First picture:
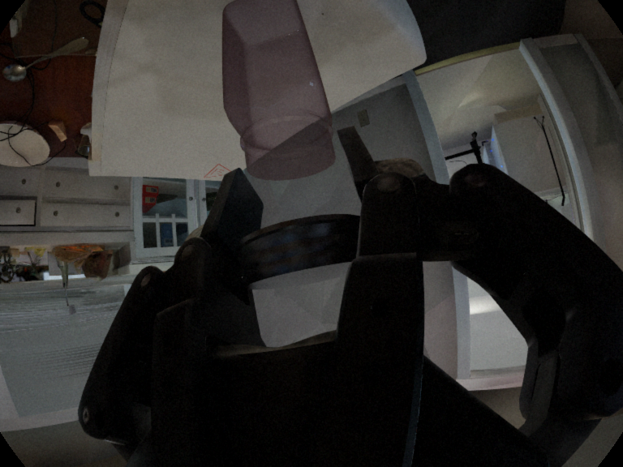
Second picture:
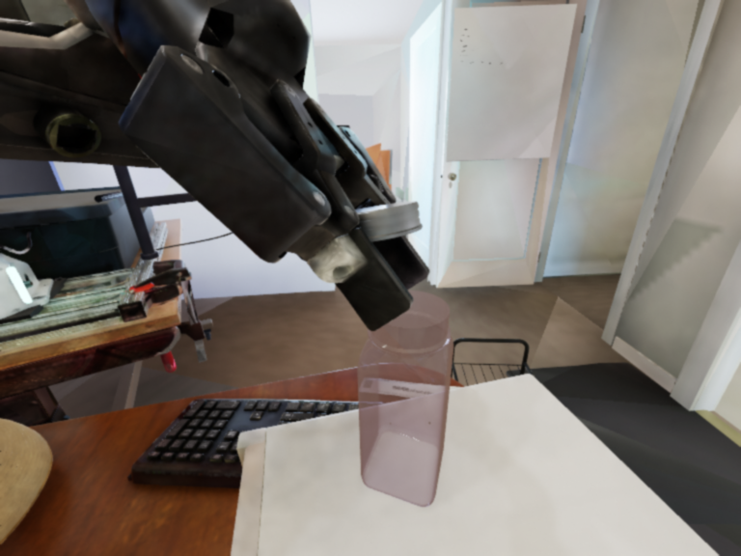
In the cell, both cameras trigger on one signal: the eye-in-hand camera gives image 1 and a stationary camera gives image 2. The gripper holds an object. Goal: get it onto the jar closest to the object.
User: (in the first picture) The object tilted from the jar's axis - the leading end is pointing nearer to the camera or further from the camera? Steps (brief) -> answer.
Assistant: If it were straight, the object would be seen about 86° from end-on
It's seen about 76° from end-on
Its rear end leans 86 - 76 = 10° nearer to the camera, so its leading end points further from the camera
=> Further
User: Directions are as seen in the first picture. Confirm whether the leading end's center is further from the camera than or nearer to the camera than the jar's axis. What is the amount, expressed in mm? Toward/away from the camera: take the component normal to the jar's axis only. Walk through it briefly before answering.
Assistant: The first picture: leading end at x=303, y=240, jar at x=291, y=165
The second picture: leading end at x=374, y=234, jar at x=409, y=306
Let g be the gap along the axis, d the offset away from the first picture's camera, and s the offset to the right in the first picture
s ≈ 0.5 mm
In the first picture it looks 23.8 mm out along the axis: 0.93 g + 0.36 d = 23.8
In the second picture it looks -16.4 mm across the axis (right is positive): 0.89 d + 0.46 s = -16.4
Solving: g = 32.8 mm, d = -18.7 mm
=> 18.7 mm nearer
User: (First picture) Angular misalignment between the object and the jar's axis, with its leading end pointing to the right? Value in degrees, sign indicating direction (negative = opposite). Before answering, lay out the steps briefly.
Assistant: Leading end at x=303, y=240
10 mm back along its center line: x=309, y=271
If it were straight, that would be at x=308, y=272
The difference has a component of 1.4 px to the right
At about 3.22 px/mm, that's 1.4 / 3.22 = 0.4 mm
Its rear end leans asin(0.4 / 10) = 2° that way, so its leading end points to the left
=> -2
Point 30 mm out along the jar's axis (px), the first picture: x=301, y=237
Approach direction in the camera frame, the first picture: [-0.14, -0.99, 0.09]
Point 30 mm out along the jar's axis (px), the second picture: x=410, y=246
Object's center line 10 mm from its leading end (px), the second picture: x=371, y=212
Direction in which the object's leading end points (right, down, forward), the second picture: [0.16, 0.95, 0.26]
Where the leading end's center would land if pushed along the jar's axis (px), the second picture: x=376, y=297
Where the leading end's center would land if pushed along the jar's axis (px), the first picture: x=290, y=145
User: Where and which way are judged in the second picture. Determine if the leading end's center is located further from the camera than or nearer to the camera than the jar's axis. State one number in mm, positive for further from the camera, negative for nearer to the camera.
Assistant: +10.0
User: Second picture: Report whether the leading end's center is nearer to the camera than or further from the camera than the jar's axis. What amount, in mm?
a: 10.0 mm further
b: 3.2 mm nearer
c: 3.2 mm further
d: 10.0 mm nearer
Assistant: a
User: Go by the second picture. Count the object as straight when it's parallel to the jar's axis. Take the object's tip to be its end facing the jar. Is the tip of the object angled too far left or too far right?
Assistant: Too far right
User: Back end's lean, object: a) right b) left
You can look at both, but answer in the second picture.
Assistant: b
